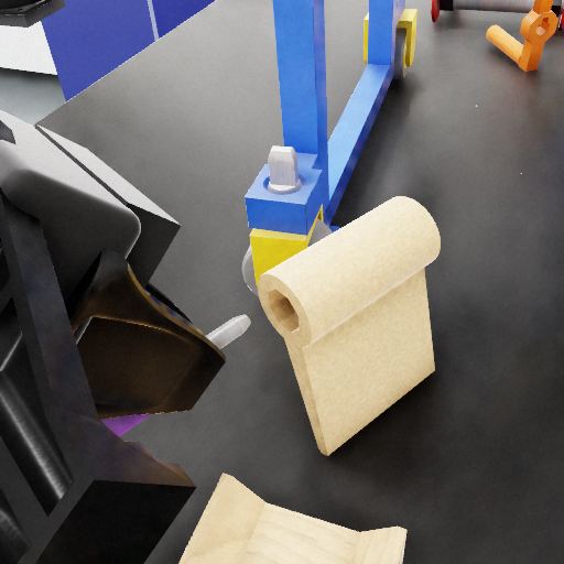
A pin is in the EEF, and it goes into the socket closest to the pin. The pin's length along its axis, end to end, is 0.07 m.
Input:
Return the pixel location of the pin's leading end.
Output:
(247, 318)
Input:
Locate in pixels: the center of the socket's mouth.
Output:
(283, 311)
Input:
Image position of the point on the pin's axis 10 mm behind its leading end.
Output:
(223, 335)
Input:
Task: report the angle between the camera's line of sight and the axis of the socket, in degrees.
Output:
64.8°
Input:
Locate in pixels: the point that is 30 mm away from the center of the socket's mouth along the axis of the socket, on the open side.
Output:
(207, 359)
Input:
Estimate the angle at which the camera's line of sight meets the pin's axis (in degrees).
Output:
72.6°
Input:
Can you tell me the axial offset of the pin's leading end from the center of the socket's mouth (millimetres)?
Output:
9.0 mm
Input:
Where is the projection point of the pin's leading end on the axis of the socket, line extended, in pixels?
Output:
(261, 324)
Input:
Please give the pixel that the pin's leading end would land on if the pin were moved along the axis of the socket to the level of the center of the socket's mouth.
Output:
(269, 305)
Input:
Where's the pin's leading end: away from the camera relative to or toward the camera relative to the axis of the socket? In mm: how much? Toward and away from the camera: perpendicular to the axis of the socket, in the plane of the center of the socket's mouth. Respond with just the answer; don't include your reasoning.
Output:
Away, 7.1 mm
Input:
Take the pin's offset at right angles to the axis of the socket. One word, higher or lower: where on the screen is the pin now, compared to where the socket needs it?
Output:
higher
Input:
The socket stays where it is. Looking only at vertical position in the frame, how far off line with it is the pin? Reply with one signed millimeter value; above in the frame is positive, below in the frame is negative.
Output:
+3.9 mm
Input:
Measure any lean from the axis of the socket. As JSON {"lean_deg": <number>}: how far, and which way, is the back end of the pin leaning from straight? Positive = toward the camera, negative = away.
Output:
{"lean_deg": -4.7}
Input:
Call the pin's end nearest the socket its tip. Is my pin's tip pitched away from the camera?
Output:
No.
